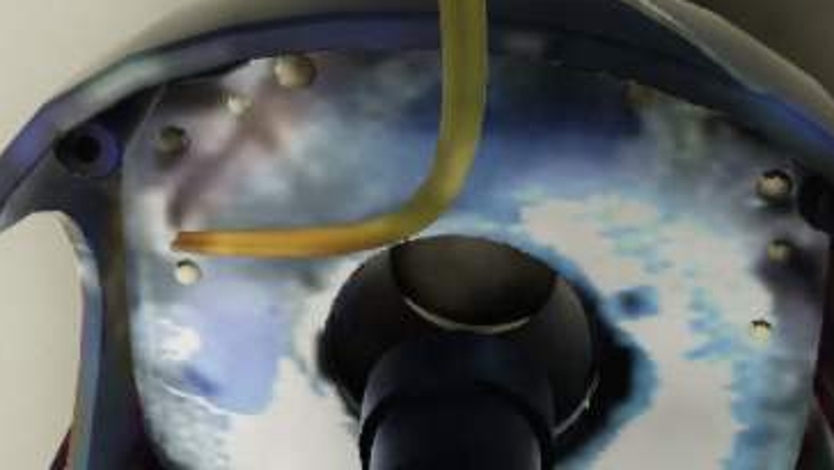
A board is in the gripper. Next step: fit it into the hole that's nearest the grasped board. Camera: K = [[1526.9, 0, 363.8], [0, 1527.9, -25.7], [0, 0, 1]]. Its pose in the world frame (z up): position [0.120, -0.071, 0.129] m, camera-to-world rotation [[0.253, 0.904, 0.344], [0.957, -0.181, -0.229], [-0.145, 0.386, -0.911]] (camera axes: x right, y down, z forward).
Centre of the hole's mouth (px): (460, 353)
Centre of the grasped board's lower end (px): (458, 401)
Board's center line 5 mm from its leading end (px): (456, 441)
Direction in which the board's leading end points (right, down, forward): [0.09, -0.43, 0.90]
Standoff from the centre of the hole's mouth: 3.2 mm
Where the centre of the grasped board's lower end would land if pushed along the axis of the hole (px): (461, 377)
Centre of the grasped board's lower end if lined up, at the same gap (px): (457, 376)
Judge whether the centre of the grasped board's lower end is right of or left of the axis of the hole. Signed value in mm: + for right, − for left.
+0.4
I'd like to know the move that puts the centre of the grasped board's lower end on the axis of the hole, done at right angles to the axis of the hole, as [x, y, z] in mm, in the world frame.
[-2.5, 0.5, 0.0]
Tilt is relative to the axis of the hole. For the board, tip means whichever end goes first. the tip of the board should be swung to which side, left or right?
right
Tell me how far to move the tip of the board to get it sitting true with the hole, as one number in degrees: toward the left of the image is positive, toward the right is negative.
-3.6°
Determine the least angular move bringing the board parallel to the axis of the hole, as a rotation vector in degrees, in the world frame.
[3, -3, 0]
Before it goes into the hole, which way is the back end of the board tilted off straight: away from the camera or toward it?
The back end is tilted 2.0° away from the camera.
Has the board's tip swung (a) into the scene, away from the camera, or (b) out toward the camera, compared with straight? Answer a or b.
b
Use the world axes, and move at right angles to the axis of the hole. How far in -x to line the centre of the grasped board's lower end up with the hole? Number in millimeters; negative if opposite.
+2.5
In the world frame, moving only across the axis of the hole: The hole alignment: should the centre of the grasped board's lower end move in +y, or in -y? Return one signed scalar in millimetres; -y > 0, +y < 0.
-0.5
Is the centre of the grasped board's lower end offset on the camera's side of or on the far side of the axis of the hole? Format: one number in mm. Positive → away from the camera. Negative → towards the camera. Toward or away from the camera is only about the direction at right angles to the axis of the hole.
+2.5
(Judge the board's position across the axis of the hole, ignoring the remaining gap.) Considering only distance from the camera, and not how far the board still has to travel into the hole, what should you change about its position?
Move it closer to the camera
